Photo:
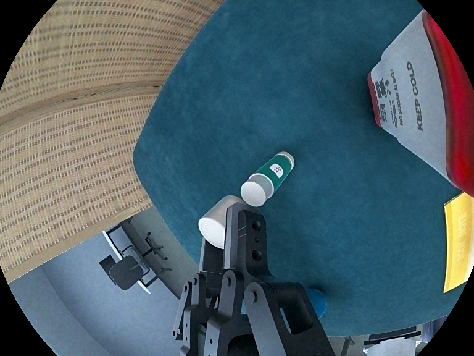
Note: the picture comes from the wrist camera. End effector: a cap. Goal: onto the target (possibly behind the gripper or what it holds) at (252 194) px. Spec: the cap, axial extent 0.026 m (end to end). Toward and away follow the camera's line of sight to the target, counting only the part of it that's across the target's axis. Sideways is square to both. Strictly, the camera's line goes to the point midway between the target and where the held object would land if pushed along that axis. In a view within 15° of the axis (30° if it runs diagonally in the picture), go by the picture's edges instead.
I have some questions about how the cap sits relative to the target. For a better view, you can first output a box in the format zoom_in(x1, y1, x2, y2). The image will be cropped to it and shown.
zoom_in(190, 160, 290, 260)
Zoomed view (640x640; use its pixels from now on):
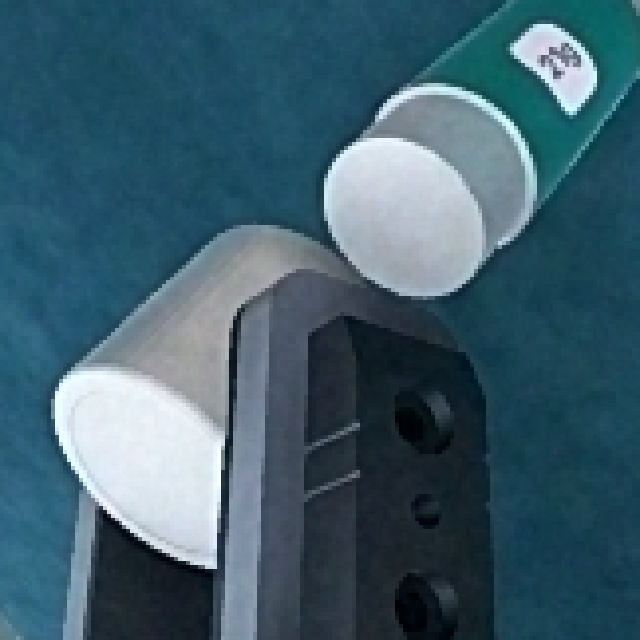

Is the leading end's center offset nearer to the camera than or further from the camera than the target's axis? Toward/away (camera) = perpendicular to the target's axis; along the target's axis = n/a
Further

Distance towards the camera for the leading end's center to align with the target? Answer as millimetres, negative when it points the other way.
2.9

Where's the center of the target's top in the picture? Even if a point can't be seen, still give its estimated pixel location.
[400, 221]

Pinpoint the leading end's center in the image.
[293, 322]

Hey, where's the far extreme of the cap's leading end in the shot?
[243, 371]

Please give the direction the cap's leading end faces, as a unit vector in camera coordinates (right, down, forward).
[0.50, -0.44, 0.75]

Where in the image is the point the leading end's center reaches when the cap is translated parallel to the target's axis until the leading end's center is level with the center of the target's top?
[386, 232]
